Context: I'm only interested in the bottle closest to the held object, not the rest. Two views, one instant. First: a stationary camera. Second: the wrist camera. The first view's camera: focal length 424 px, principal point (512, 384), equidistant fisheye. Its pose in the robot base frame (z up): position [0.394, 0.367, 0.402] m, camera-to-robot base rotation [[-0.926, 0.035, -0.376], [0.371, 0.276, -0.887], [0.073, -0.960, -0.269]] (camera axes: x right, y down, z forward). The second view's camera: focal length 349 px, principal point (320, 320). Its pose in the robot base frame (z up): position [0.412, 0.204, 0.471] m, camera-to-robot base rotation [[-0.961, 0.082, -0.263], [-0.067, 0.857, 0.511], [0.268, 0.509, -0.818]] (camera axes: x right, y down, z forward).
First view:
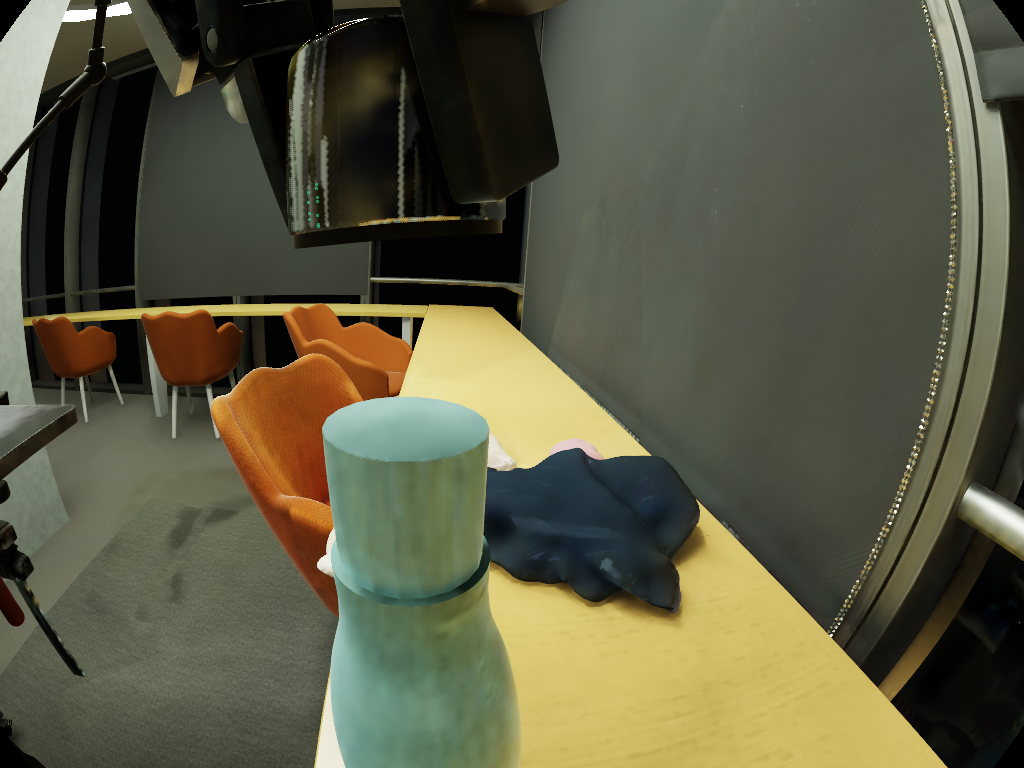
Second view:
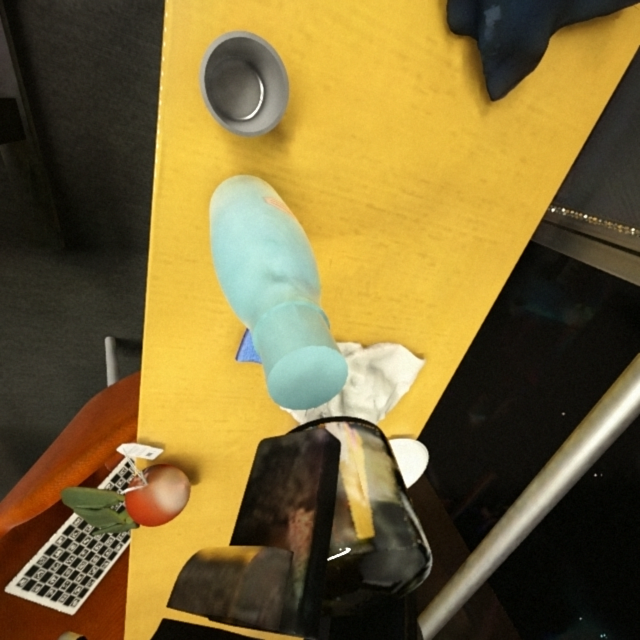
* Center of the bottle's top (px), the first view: (406, 422)
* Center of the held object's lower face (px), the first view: (397, 238)
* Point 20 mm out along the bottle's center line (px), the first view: (407, 317)
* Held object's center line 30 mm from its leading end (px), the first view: (396, 74)
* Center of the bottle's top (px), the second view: (309, 380)
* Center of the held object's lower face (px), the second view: (328, 455)
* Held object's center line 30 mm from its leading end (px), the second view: (351, 570)
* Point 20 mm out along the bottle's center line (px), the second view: (323, 419)
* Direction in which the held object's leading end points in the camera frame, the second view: [-0.15, -0.58, 0.80]
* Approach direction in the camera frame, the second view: [-0.27, -0.51, 0.82]
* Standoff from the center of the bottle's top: 33.8 mm
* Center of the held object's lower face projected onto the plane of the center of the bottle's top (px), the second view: (303, 382)
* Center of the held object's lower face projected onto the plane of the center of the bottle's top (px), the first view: (394, 423)
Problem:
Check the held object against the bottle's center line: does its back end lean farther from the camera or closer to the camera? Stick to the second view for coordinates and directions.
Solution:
Farther
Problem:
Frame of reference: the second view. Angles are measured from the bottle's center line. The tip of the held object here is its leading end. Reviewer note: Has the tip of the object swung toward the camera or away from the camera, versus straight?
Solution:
The tip has swung 2° toward the camera.
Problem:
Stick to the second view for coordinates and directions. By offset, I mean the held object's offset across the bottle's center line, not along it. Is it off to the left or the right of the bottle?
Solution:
left
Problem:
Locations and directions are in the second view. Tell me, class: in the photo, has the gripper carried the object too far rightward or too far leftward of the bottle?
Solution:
It has carried it too far leftward.
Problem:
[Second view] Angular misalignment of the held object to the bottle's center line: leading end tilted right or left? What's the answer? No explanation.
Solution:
Right
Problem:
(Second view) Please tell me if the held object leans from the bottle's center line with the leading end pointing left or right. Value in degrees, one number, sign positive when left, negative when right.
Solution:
-7
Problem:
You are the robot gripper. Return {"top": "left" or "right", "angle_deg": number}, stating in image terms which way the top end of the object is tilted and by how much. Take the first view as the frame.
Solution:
{"top": "left", "angle_deg": 6}
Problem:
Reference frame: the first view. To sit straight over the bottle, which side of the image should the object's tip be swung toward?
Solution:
Left
